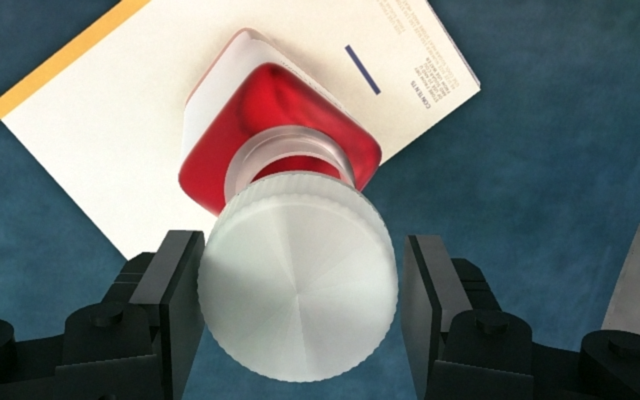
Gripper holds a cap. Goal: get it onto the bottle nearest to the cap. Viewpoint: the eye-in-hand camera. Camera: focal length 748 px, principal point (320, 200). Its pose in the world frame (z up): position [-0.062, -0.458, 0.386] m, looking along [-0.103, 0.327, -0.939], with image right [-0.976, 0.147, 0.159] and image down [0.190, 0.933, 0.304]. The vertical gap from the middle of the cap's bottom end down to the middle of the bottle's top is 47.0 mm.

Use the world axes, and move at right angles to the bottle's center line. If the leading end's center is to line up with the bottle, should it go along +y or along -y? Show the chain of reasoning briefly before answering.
Move right ≈ 4.0 mm, along [-0.98, -0.19, 0.00]
Move farther from the camera ≈ 6.2 mm, along [-0.19, 0.98, 0.00]
y: 4.0 × -0.19 + 6.2 × 0.98 = 5.3 mm
=> +y
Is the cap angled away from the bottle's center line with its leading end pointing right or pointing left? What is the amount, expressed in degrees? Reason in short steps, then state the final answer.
Leading end at (301, 260)
10 mm back along its center line: (299, 277)
If it were straight, that would be at (307, 278)
The difference has a component of 6.9 px left
At about 4.83 px/mm, that's 6.9 / 4.83 = 1.4 mm
Its back end leans asin(1.4 / 10) = 8° that way, so its leading end points right
=> right, 8°
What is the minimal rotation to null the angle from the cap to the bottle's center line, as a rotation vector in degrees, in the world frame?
[-3, -9, 0]
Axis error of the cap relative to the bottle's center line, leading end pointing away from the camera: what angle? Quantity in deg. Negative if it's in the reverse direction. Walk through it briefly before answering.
Leading end at (301, 260)
10 mm back along its center line: (299, 277)
If it were straight, that would be at (307, 278)
The difference has a component of 3.8 px closer to the camera
At about 4.38 px/mm, that's 3.8 / 4.38 = 0.9 mm
Its back end leans asin(0.9 / 10) = 5° that way, so its leading end points farther from the camera
=> 5
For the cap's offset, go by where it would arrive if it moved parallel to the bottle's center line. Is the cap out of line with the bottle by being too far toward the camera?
Yes
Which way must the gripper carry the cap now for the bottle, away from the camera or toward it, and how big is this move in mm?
Away from the camera, 6.2 mm.
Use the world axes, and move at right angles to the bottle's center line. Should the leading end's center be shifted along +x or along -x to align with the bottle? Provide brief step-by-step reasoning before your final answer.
Move right ≈ 4.0 mm, along [-0.98, -0.19, 0.00]
Move farther from the camera ≈ 6.2 mm, along [-0.19, 0.98, 0.00]
x: 4.0 × -0.98 + 6.2 × -0.19 = -5.1 mm
=> -x
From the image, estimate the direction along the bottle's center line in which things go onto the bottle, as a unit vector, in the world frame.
[0.00, 0.00, -1.00]
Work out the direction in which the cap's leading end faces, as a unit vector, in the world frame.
[-0.16, 0.06, -0.99]
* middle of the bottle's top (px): (299, 210)
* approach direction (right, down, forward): [-0.16, -0.30, 0.94]
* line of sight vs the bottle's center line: 20°
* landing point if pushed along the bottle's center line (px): (278, 196)
